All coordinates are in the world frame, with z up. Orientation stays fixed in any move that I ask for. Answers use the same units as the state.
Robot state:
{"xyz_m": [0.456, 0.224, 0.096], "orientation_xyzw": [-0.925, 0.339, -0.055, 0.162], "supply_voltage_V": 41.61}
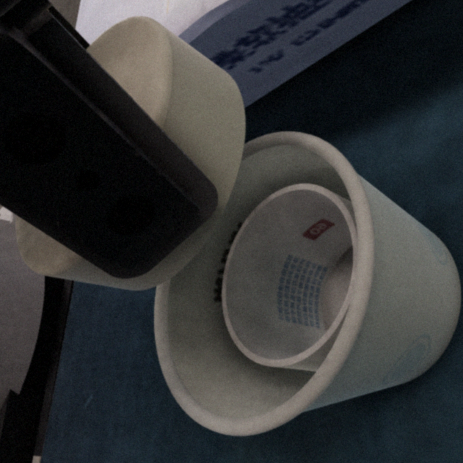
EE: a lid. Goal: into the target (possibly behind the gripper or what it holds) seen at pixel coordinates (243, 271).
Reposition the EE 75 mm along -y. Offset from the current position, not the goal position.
[0.000, -0.075, 0.000]
